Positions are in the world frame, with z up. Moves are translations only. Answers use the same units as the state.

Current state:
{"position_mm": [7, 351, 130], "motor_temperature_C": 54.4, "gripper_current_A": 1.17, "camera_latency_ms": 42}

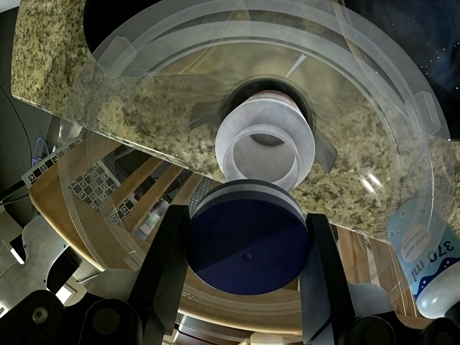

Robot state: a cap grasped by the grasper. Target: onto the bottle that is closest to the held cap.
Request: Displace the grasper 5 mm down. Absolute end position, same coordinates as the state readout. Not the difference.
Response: [7, 351, 125]
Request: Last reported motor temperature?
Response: 54.4 C
